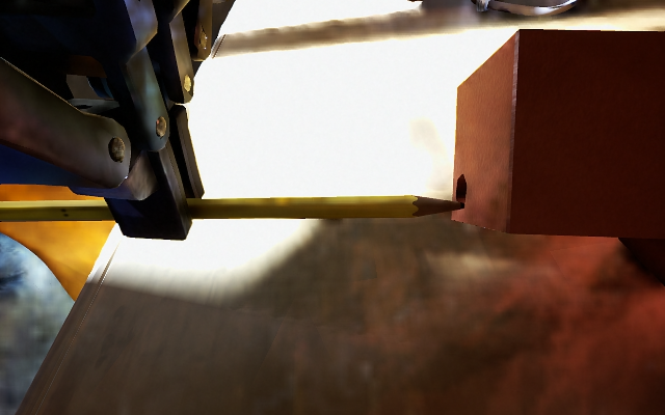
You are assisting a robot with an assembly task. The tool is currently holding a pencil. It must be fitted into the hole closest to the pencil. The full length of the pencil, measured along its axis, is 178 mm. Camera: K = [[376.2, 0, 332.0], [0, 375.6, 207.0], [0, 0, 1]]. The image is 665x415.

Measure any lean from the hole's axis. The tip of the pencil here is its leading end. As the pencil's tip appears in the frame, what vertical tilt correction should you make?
Tip tilted down

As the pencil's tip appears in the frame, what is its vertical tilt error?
Tip tilted up

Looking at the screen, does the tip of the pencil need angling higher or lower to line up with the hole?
Lower

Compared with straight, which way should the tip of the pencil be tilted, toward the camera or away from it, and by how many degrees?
Away from the camera, 3°

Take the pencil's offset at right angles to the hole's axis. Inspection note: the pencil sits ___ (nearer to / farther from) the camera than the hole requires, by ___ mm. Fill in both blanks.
Nearer to, 8.6 mm

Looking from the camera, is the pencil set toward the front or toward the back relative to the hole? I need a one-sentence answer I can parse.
It is set toward the front.

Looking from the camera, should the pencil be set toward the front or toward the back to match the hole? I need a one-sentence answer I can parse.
It should be set toward the back.

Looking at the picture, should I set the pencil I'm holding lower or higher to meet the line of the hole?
higher
